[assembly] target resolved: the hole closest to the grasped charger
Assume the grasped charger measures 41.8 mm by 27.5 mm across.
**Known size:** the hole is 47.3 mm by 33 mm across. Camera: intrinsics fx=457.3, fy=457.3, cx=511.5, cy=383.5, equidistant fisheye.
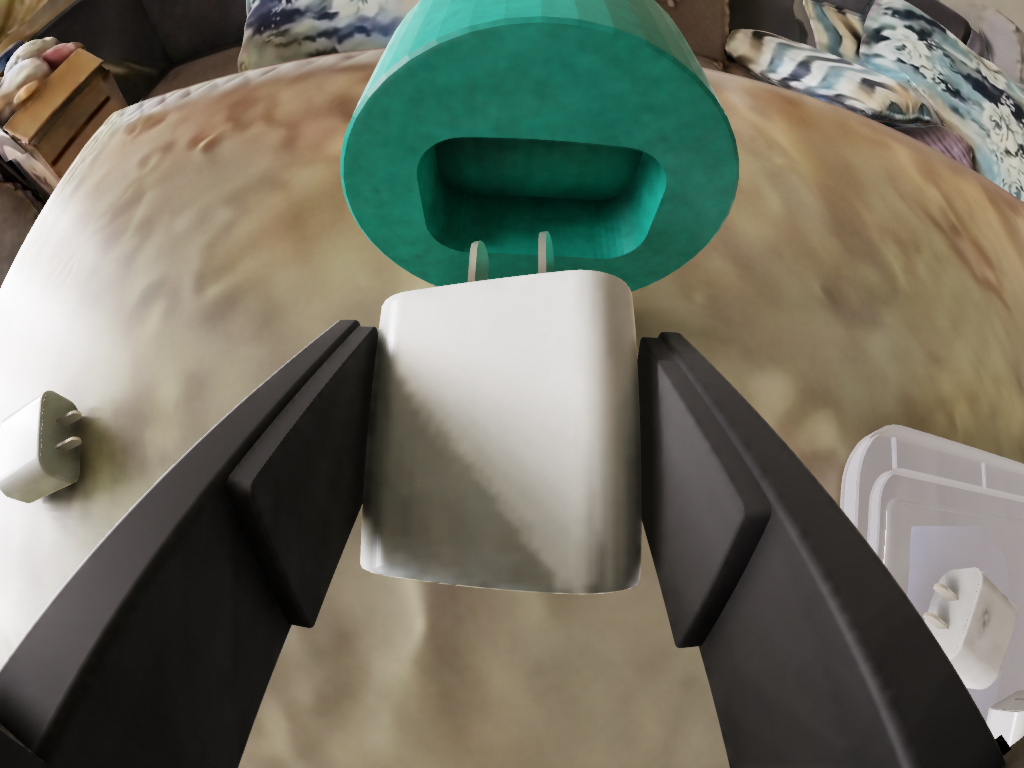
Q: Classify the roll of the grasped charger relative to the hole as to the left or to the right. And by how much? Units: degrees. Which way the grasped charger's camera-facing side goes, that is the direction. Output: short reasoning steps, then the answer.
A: Across its leading end, its midline runs from [477, 244] to [549, 233]
Matched to the hole, that would run from [474, 237] to [550, 240]
So it's rolled about 18° to the left
Answer: 18° left
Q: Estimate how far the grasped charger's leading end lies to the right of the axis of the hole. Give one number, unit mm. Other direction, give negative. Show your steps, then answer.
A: Leading end at [512, 238], hole at [540, 204]
Gap along the axis ≈ 9.3 mm
Pushed straight in, it lands at [514, 203]
Its miss has a component of 26.1 px to the left
Scale that way ≈ 5.07 px/mm
Offset = 26.1 / 5.07 = 5.1 mm
Answer: -5.1
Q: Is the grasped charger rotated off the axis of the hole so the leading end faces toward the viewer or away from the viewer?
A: Toward
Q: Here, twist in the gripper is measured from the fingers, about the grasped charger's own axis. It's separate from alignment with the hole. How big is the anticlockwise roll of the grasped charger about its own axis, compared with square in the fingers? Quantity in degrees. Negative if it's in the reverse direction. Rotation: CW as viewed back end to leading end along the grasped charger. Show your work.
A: Across its leading end, its midline runs from [477, 244] to [549, 233]
Square in the fingers, that would run from [474, 238] to [550, 240]
So it's rolled about 17° anticlockwise
Answer: 17
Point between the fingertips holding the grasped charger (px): [506, 392]
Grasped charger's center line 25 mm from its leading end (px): [508, 366]
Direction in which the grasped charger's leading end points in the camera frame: [0.03, -0.96, 0.26]
